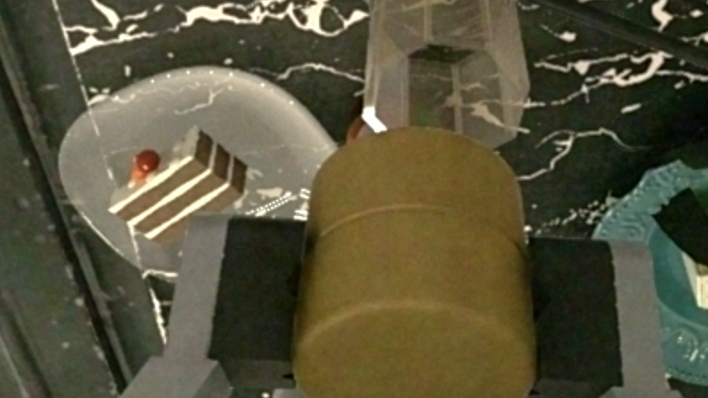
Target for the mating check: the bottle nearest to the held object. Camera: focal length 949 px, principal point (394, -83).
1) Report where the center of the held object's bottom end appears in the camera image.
(415, 198)
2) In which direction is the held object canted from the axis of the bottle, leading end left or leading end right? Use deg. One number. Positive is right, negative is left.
1
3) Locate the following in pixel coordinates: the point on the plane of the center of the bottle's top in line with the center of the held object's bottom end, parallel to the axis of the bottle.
(414, 156)
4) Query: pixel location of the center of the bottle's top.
(445, 102)
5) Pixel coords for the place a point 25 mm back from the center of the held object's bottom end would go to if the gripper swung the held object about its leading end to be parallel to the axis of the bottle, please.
(415, 356)
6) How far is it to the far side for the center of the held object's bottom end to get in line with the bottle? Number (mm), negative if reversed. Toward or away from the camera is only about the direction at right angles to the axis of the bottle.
-10.0
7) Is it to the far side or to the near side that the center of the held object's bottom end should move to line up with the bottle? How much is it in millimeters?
near side, 10.0 mm
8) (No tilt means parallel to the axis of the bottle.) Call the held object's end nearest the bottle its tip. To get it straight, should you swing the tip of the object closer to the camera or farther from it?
farther
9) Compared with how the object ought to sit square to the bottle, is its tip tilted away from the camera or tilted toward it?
Toward it
